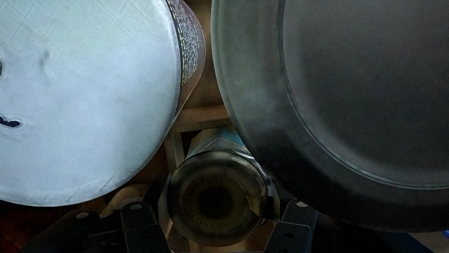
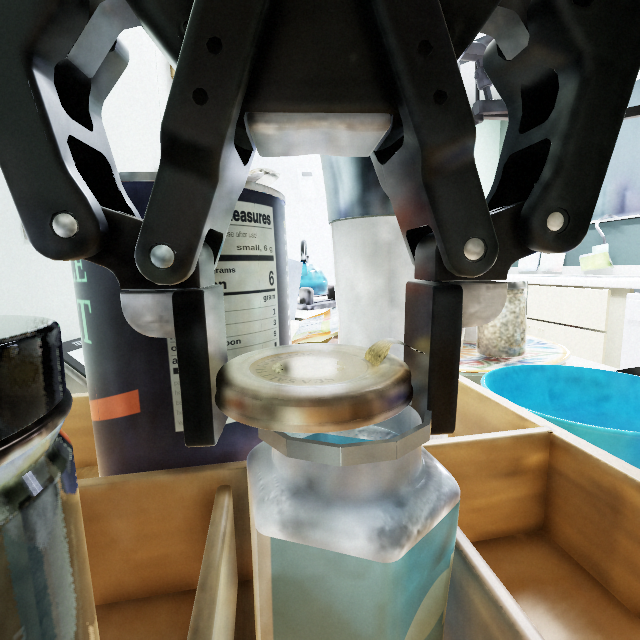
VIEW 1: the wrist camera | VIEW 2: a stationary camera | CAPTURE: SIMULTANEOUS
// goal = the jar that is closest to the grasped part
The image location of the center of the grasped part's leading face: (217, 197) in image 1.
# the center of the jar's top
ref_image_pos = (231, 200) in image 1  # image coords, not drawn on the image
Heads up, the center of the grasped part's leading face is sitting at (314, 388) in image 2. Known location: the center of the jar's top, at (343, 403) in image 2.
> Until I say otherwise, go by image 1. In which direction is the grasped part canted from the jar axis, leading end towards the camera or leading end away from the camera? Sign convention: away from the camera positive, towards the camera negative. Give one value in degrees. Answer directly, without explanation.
0
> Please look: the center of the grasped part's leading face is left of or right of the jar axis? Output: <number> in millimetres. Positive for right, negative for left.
-7.2
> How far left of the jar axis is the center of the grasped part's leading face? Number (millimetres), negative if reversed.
7.2
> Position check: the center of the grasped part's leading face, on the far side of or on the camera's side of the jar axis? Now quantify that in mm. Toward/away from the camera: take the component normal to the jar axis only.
Camera's side, 3.3 mm
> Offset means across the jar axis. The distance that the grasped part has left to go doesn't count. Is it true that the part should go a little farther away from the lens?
Yes
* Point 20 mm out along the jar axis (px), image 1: (232, 220)
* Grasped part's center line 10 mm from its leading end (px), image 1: (216, 206)
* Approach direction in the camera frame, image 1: [0.00, -0.25, 0.97]
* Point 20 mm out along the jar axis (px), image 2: (342, 326)
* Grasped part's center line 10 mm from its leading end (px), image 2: (313, 351)
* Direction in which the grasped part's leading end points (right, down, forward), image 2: [0.02, 0.99, 0.16]
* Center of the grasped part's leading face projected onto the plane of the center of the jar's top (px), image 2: (314, 399)
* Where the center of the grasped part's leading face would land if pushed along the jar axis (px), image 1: (217, 194)
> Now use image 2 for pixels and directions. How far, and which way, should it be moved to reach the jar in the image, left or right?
7.4 mm right
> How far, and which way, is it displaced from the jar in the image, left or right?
7.4 mm left
